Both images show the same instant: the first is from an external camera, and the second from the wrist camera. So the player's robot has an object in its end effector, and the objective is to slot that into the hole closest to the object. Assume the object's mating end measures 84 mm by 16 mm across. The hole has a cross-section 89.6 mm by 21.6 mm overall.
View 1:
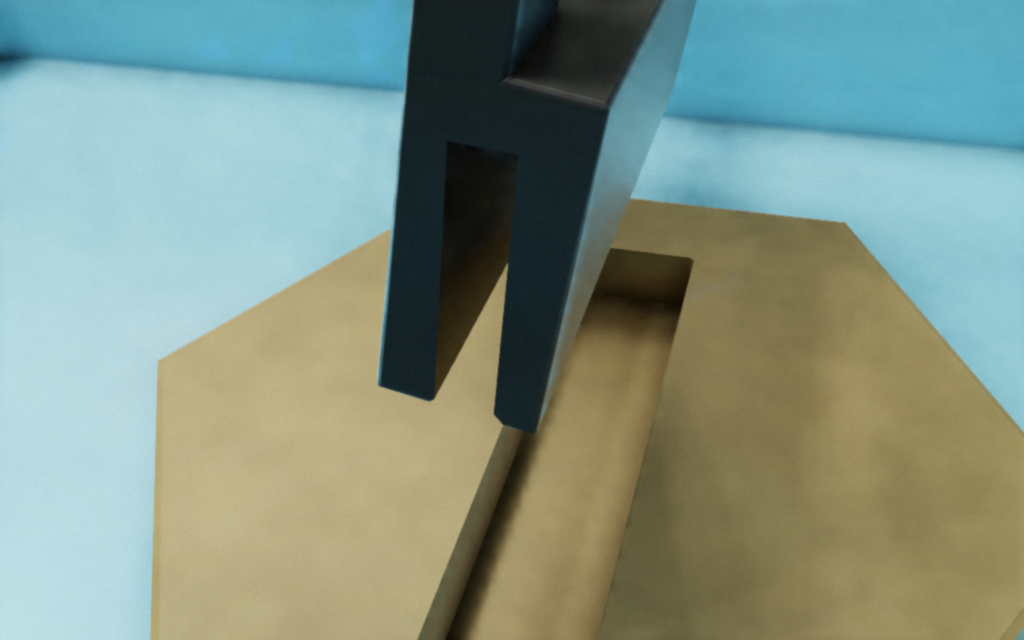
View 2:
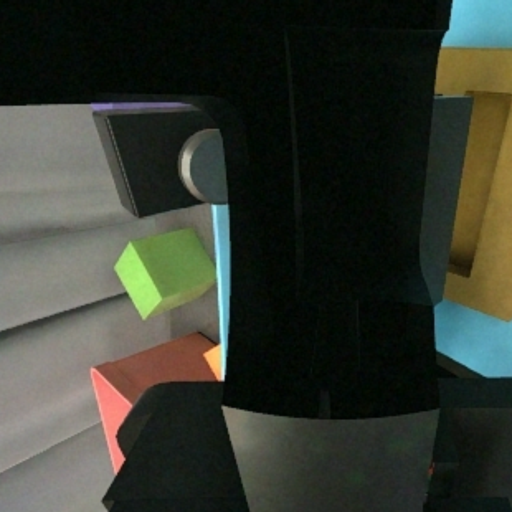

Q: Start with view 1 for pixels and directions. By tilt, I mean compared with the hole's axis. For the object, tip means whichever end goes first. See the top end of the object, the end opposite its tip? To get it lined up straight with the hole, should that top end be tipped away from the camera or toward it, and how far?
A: Toward the camera, 4 degrees.
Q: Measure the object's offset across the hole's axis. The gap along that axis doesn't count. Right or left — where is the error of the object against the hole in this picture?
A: Left
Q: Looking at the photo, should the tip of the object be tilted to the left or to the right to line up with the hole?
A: To the right.
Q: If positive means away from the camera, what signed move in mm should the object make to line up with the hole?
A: -2.0 mm
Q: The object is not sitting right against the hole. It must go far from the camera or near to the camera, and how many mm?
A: Near to the camera, by 2.0 mm.
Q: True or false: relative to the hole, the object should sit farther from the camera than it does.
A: False
